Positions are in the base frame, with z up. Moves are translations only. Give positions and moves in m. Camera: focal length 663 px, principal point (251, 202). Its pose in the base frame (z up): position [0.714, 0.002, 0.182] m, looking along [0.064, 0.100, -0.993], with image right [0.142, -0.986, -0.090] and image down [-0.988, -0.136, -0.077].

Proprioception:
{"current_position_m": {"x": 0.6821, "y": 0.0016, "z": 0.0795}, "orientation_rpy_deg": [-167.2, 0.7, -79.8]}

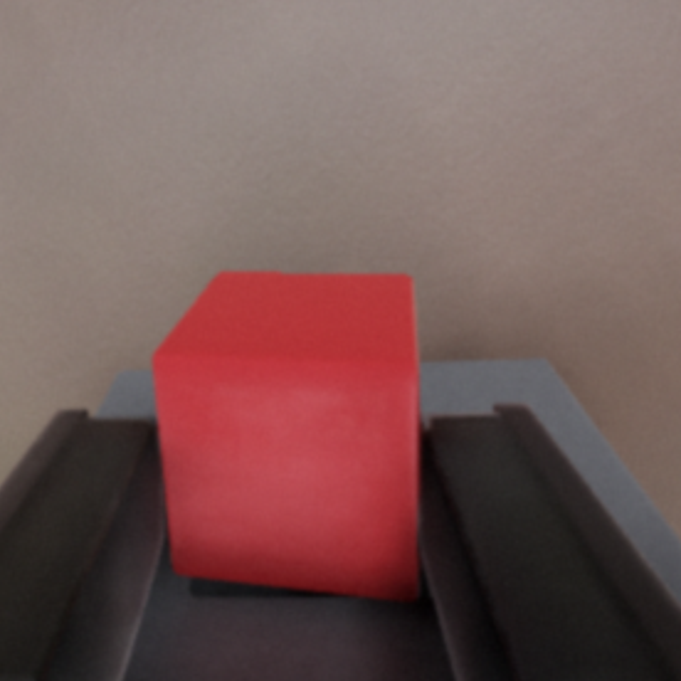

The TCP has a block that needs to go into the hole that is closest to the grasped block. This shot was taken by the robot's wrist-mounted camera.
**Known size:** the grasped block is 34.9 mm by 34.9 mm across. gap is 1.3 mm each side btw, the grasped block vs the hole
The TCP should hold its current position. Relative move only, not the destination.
{"x": 0.0000, "y": 0.0000, "z": 0.0000}

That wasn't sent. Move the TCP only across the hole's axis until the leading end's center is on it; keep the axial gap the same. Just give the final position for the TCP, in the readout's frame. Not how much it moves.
{"x": 0.6832, "y": 0.0000, "z": 0.0773}
